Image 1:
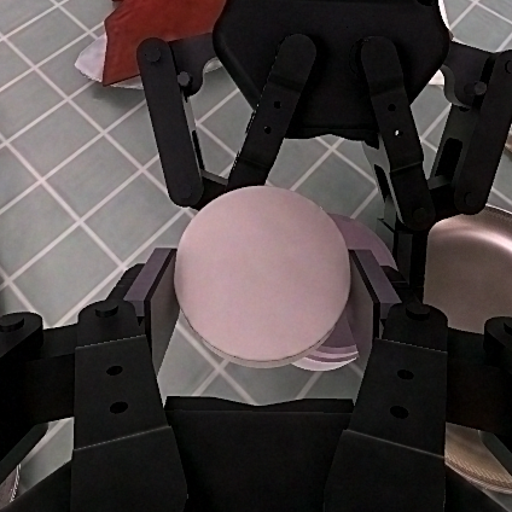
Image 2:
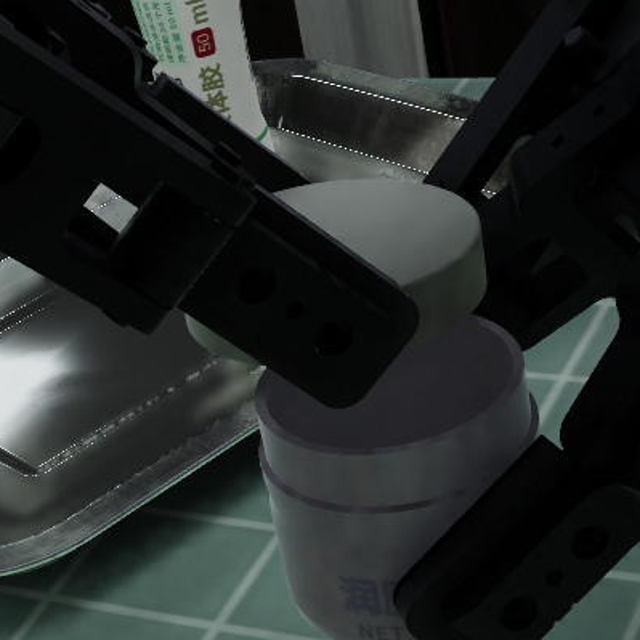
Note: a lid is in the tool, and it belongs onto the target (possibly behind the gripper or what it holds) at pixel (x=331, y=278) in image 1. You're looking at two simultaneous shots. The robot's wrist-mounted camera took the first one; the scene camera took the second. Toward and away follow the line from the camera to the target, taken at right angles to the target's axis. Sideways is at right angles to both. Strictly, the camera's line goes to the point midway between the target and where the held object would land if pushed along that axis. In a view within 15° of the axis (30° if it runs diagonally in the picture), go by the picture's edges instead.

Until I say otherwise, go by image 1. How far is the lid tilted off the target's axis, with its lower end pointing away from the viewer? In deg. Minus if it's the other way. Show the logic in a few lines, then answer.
Lower end at (262, 276)
10 mm back along its center line: (261, 265)
If it were straight, that would be at (264, 267)
The difference has a component of 0.8 px away from the viewer
At about 3.33 px/mm, that's 0.8 / 3.33 = 0.2 mm
Its top leans asin(0.2 / 10) = 1° that way, so its lower end points toward the viewer
Answer: -1
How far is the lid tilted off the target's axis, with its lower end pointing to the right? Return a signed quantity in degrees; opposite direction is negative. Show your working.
Lower end at (262, 276)
10 mm back along its center line: (261, 265)
If it were straight, that would be at (264, 267)
The difference has a component of 2.9 px to the left
At about 3.38 px/mm, that's 2.9 / 3.38 = 0.9 mm
Its top leans asin(0.9 / 10) = 5° that way, so its lower end points to the right
Answer: 5
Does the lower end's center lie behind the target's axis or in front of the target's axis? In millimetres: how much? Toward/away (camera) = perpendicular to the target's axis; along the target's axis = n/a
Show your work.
Image 1: lower end at (262, 276), target at (331, 278)
Image 2: lower end at (335, 297), target at (387, 376)
Let g be the gap along the axis, d the offset away from image 1's camera, and s the offset to the right in image 1
s ≈ -19.9 mm
In image 1 it looks -12.6 mm out along the axis: 0.31 g + 0.93 d + 0.19 s = -12.6
In image 2 it looks 15.2 mm out along the axis: 0.85 g - 0.12 d - 0.51 s = 15.2
Solving: g = 4.4 mm, d = -10.9 mm
Answer: In front, 10.9 mm
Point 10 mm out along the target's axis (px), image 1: (336, 269)
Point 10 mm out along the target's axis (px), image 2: (377, 325)
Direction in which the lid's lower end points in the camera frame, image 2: [0.15, 0.89, 0.44]
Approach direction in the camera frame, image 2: [0.19, 0.84, 0.50]
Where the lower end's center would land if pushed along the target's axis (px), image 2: (340, 318)
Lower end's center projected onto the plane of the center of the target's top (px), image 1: (261, 279)
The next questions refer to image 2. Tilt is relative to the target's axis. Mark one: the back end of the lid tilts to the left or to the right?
right
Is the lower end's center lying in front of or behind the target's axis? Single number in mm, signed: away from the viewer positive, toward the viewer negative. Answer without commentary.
21.9
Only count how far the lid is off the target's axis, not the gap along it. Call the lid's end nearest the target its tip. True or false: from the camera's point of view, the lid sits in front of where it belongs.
False
